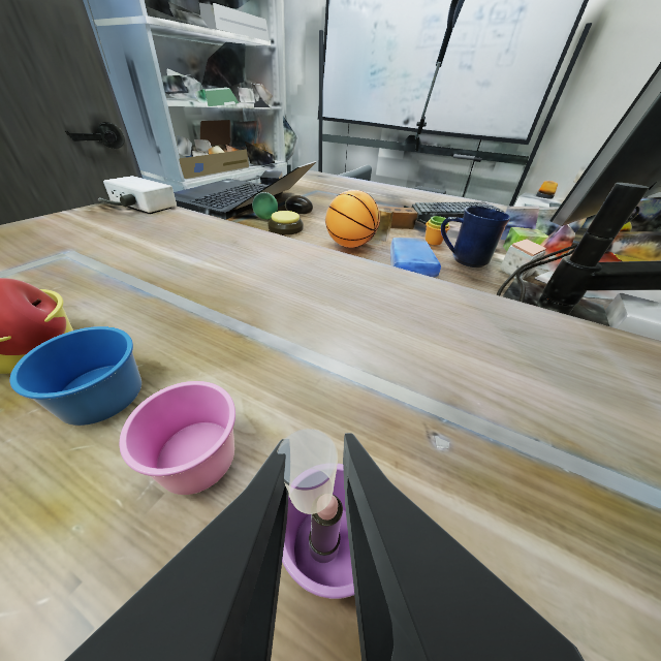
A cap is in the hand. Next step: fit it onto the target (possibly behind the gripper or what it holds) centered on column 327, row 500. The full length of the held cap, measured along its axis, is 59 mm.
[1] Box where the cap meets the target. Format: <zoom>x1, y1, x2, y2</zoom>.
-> <zoom>260, 450, 370, 560</zoom>
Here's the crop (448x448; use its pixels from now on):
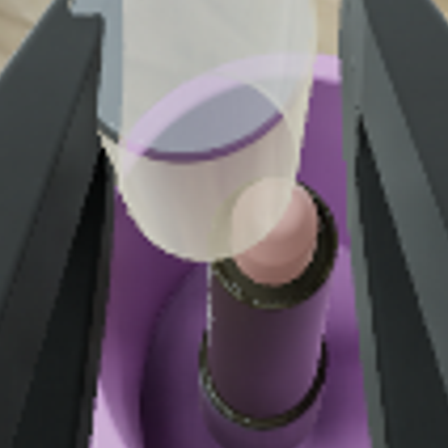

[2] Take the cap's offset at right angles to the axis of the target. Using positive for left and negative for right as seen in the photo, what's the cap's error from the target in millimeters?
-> +8.1 mm

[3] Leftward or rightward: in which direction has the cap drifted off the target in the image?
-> Leftward

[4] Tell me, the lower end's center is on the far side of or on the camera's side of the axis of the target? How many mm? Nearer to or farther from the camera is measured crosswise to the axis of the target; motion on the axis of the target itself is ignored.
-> 1.5 mm to the far side

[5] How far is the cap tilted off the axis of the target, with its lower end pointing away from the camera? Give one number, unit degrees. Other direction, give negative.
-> 13

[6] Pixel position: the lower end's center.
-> (209, 164)

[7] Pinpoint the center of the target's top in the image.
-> (275, 207)

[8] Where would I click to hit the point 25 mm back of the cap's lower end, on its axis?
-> (206, 118)

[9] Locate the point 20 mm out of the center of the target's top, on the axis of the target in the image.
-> (284, 131)

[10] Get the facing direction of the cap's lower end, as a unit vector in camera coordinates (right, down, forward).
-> [-0.04, 0.61, 0.79]

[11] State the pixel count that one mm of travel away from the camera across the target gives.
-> 9.1

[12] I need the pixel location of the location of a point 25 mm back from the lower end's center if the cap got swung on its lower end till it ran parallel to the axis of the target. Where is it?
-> (212, 60)

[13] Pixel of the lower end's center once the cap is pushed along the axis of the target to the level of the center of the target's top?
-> (209, 188)
